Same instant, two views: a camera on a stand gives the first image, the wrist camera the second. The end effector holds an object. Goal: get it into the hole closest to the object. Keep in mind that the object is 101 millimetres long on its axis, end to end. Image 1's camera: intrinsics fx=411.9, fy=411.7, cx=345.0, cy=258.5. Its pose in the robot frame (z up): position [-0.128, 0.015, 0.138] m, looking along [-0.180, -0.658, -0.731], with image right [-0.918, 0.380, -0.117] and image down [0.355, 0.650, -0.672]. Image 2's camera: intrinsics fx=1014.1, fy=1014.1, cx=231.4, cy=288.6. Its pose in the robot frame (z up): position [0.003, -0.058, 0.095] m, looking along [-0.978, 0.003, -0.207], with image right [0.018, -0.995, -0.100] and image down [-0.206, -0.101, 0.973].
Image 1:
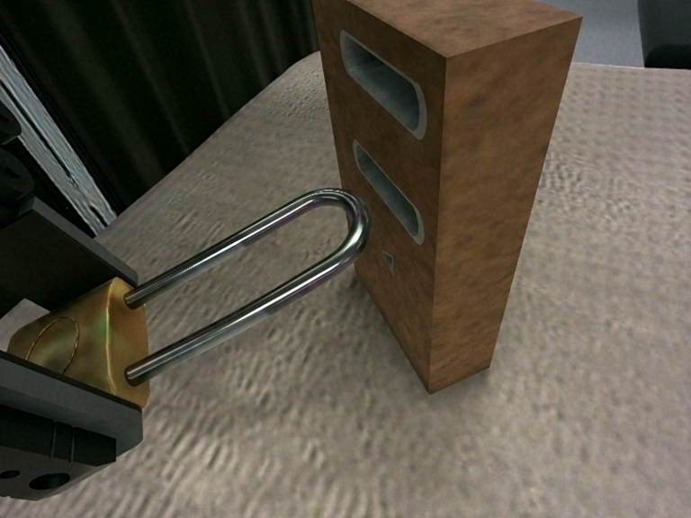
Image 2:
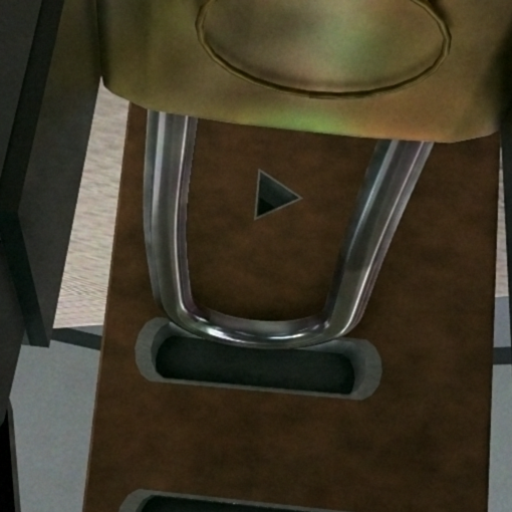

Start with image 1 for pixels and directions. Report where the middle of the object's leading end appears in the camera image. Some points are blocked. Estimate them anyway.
(366, 204)
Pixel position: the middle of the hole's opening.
(384, 187)
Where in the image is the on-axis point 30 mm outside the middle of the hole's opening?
(274, 227)
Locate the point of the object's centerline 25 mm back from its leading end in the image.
(281, 251)
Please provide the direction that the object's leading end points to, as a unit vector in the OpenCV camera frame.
[0.87, -0.48, -0.01]
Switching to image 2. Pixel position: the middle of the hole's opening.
(258, 358)
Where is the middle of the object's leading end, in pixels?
(251, 340)
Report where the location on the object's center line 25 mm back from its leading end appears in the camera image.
(266, 272)
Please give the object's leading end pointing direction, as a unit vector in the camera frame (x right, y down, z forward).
[-0.06, 0.42, 0.90]
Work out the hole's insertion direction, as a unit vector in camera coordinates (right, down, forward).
[-0.02, 0.21, 0.98]
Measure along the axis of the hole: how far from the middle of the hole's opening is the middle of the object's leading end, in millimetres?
6 mm
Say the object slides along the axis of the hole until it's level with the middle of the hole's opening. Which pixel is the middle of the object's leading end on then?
(250, 346)
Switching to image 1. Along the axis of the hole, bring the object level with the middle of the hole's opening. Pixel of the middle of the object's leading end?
(387, 196)
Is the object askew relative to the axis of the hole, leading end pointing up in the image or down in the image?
Up
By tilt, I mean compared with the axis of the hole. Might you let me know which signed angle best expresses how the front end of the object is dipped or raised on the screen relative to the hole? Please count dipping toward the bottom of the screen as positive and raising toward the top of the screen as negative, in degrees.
-9°
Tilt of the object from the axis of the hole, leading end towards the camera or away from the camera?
Towards
